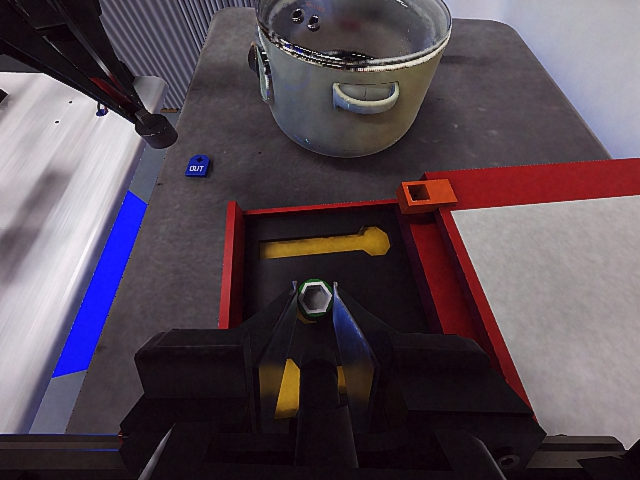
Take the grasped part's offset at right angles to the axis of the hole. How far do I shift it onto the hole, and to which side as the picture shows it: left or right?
3.0 mm to the left
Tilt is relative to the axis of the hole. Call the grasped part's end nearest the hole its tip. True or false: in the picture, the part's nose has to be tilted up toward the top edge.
True
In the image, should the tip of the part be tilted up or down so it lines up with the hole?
up
